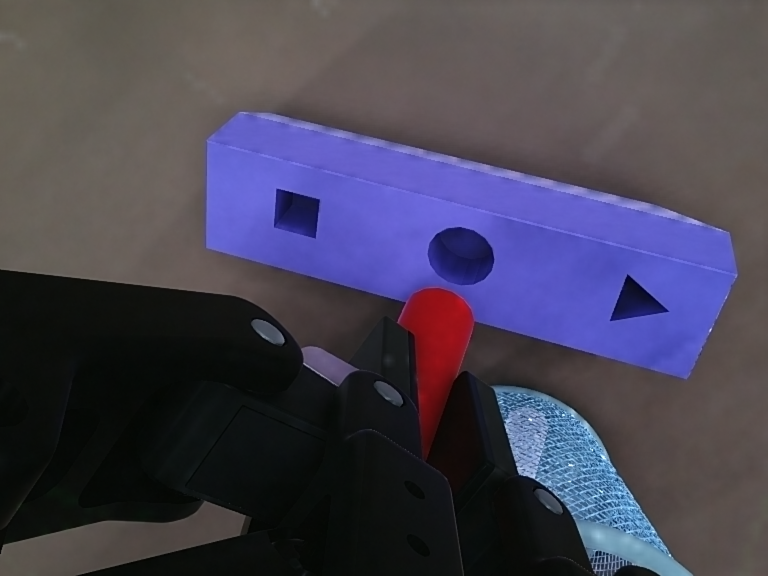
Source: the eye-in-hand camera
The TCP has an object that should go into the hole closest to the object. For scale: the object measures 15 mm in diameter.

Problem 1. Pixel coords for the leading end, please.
[441, 311]
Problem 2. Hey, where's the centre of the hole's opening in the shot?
[460, 256]
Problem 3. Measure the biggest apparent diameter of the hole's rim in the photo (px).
68 px
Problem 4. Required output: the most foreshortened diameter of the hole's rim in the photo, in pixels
56 px
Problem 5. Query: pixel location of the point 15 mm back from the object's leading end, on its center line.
[421, 360]
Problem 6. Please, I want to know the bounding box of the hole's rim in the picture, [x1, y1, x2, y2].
[428, 227, 493, 285]
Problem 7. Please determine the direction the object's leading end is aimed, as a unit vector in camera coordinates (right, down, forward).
[0.31, -0.63, 0.71]
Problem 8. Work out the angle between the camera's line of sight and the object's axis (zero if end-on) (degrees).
45°
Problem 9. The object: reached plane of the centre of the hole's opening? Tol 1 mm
no
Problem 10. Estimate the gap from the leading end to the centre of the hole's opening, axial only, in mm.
30 mm
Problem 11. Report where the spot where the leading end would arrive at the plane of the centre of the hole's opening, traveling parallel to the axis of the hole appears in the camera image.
[466, 243]
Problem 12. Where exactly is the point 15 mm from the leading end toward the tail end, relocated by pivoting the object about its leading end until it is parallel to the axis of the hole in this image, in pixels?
[425, 353]
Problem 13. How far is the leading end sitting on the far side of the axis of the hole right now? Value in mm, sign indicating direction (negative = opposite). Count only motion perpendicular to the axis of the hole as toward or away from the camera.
-4
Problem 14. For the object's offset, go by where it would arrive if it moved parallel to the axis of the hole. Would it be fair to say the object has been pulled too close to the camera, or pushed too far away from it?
pulled
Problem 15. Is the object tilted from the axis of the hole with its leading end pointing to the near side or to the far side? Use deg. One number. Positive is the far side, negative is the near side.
-9
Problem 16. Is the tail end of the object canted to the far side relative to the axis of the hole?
yes
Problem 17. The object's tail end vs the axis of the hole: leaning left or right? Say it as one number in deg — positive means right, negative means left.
-1
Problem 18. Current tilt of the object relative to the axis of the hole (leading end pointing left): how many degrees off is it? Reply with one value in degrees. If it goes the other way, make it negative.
-1
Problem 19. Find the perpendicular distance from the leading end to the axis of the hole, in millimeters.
4 mm
